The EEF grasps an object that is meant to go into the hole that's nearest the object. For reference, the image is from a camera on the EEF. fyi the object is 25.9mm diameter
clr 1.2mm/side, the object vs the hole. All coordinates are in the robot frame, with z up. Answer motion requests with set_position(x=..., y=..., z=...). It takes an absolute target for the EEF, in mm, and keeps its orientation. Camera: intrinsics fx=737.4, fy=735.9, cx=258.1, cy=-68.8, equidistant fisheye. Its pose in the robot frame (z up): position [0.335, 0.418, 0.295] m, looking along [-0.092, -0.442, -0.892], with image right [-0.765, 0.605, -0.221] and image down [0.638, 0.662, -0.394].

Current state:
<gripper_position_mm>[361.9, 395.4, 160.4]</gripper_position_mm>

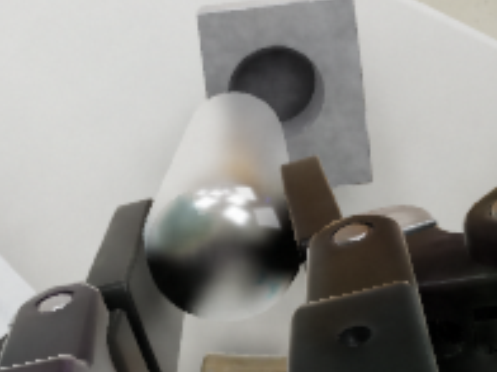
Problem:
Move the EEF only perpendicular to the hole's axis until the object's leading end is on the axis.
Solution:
set_position(x=346.6, y=396.2, z=160.6)
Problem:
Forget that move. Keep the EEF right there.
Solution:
set_position(x=361.9, y=395.4, z=160.4)
